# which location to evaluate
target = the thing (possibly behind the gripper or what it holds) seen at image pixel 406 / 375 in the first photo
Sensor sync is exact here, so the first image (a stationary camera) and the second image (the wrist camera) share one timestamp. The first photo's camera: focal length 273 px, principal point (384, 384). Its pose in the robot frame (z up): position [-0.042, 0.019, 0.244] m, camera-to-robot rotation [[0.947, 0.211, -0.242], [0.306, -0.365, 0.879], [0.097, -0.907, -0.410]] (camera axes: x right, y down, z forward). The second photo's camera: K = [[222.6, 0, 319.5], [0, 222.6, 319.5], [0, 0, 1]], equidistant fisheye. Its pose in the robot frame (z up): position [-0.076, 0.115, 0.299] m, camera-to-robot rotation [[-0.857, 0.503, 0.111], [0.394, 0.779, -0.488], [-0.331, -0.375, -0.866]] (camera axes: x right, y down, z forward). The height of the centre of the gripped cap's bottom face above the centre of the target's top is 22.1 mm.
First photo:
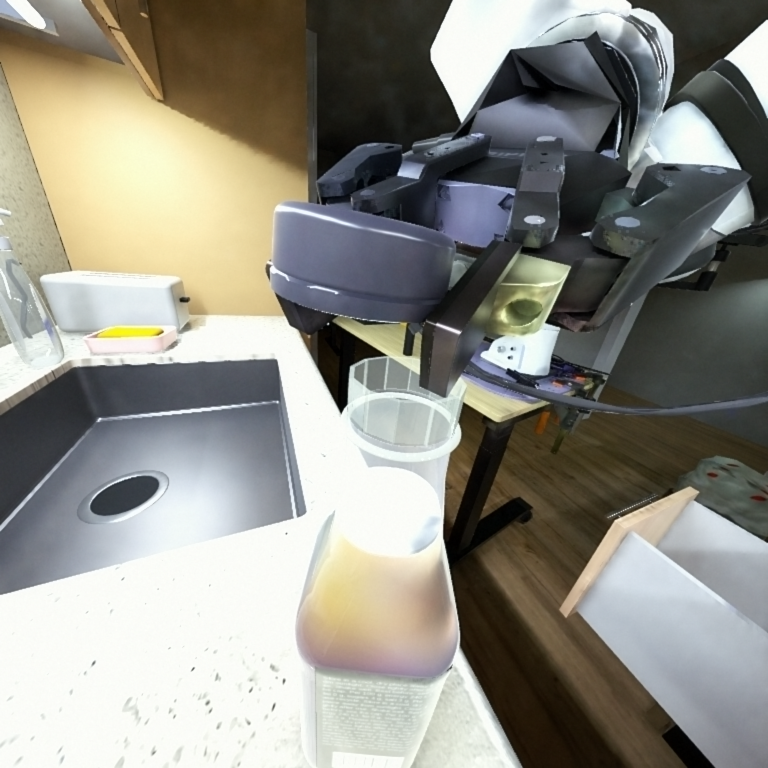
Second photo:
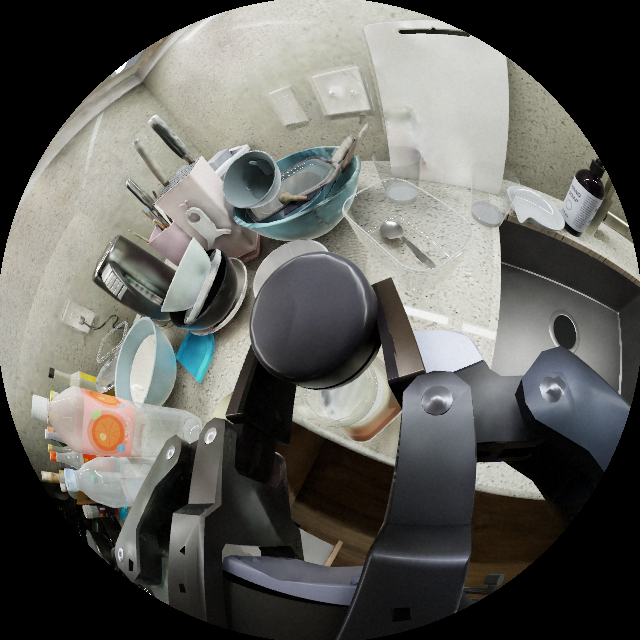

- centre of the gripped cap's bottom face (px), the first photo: (361, 296)
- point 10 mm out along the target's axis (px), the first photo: (411, 343)
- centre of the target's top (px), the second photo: (327, 382)
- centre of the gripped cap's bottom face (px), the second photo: (323, 327)
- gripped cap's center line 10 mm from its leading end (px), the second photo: (308, 315)
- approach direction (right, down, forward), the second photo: [0.33, 0.37, 0.87]
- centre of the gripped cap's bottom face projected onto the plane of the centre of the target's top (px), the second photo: (340, 345)
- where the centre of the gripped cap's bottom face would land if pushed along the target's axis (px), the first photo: (356, 380)
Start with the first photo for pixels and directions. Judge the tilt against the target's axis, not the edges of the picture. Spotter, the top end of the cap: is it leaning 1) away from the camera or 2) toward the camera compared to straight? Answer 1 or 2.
2
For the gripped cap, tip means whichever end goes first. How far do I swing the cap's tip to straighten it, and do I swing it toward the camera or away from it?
4°, toward the camera
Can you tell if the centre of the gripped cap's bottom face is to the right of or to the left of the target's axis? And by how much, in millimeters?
14.1 mm left
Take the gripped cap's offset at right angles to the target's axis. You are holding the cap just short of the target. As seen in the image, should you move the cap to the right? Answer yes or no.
Yes
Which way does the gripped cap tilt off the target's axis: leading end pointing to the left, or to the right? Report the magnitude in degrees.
5 degrees left
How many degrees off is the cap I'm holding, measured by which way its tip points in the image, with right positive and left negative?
-5°
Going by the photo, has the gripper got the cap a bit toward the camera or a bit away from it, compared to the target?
A bit toward the camera, 7.5 mm.
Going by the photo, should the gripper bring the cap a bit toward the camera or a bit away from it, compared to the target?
A bit away from the camera, 7.5 mm.
